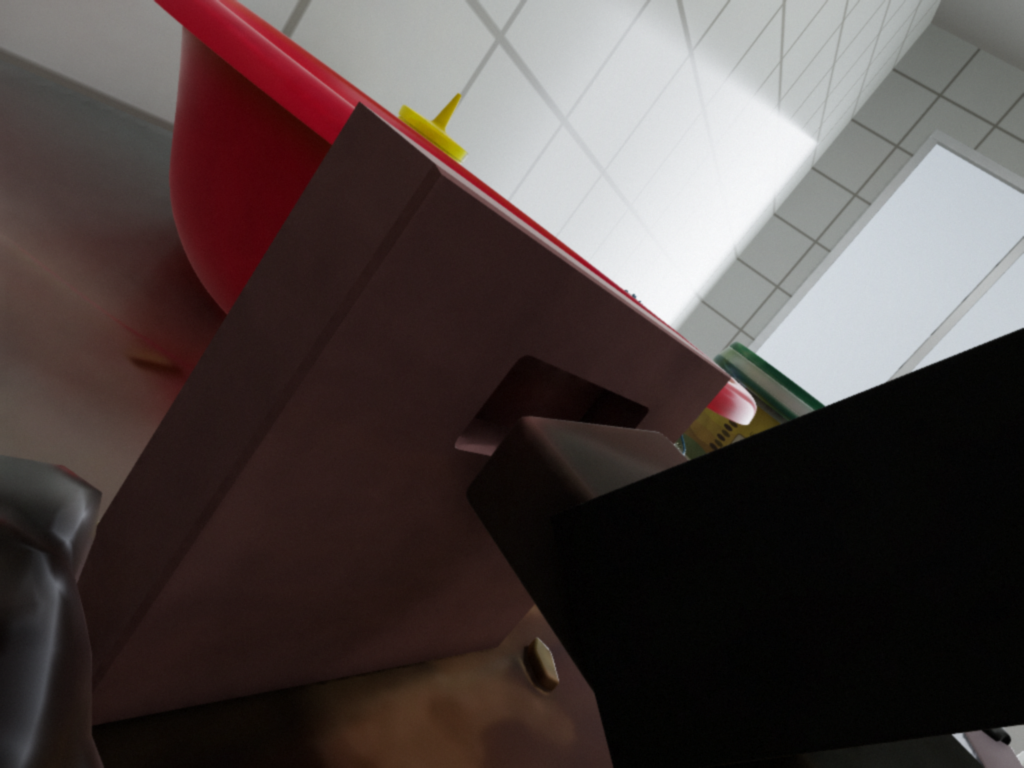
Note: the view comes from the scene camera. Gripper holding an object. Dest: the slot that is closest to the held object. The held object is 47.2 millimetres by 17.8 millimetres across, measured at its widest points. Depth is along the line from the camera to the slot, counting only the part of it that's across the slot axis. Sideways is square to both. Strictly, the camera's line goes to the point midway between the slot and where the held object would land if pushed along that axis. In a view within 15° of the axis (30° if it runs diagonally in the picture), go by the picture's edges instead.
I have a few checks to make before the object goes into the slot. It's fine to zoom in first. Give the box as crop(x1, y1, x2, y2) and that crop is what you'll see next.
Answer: crop(360, 270, 730, 640)
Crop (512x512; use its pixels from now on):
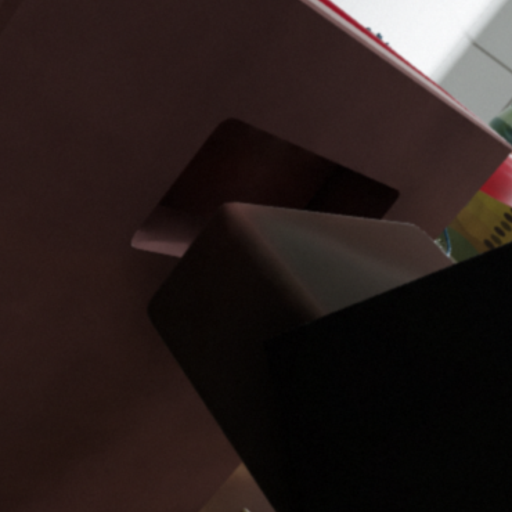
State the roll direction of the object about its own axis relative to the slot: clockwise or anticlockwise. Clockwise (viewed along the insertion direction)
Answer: anticlockwise
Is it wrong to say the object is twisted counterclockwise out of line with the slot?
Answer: No
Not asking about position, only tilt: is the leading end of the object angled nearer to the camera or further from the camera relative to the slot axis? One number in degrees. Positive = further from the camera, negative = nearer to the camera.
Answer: -1
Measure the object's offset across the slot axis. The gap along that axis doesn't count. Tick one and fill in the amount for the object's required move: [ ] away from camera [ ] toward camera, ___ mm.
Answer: Toward camera, 0.8 mm
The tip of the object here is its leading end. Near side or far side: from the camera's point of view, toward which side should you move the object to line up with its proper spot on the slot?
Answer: Near side
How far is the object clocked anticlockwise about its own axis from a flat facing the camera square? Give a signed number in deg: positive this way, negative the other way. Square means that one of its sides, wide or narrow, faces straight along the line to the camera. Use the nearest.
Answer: +25
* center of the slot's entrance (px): (284, 215)
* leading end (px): (292, 257)
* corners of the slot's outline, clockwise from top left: (226, 114), (404, 192), (324, 286), (125, 246)
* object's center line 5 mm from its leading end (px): (315, 284)
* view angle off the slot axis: 61°
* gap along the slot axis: 4.9 mm
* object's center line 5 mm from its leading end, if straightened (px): (316, 282)
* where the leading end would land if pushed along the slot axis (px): (270, 233)
